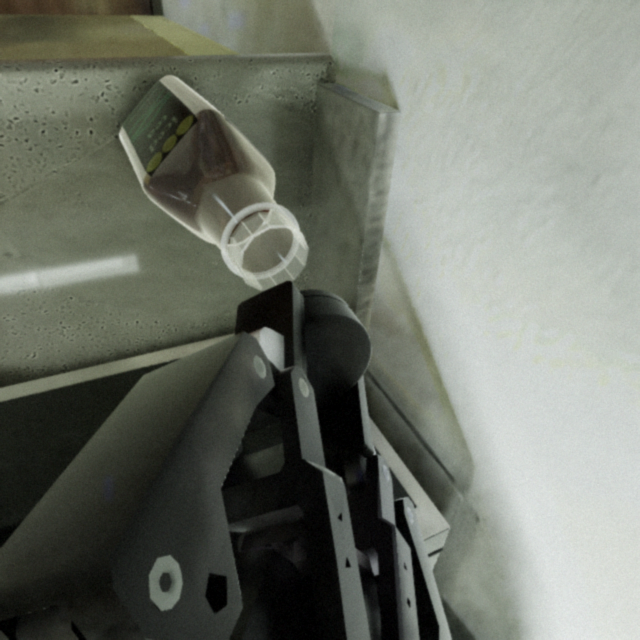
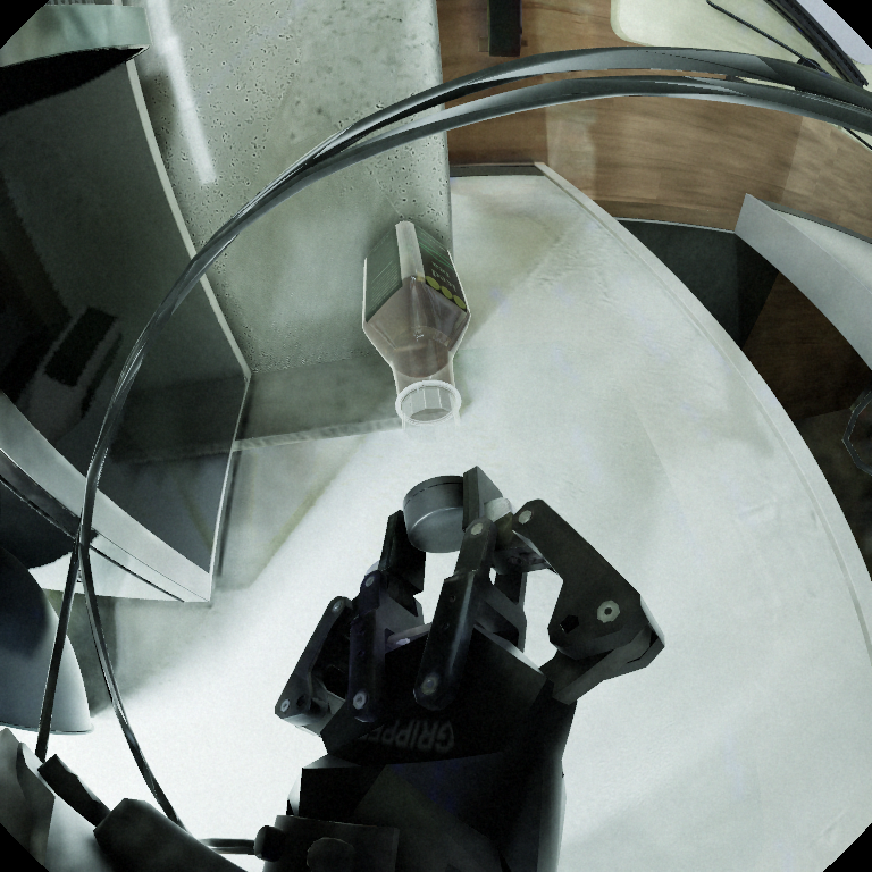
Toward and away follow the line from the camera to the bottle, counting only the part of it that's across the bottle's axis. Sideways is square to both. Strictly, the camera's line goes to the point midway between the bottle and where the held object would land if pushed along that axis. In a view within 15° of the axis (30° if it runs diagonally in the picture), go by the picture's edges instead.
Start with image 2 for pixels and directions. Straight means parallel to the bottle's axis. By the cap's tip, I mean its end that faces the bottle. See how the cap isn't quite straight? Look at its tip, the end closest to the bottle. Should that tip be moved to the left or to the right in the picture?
Right
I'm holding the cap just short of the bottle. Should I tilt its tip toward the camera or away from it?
Toward the camera.
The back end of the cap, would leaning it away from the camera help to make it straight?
Yes
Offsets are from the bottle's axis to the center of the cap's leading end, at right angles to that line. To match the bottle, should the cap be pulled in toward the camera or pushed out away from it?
Pushed out
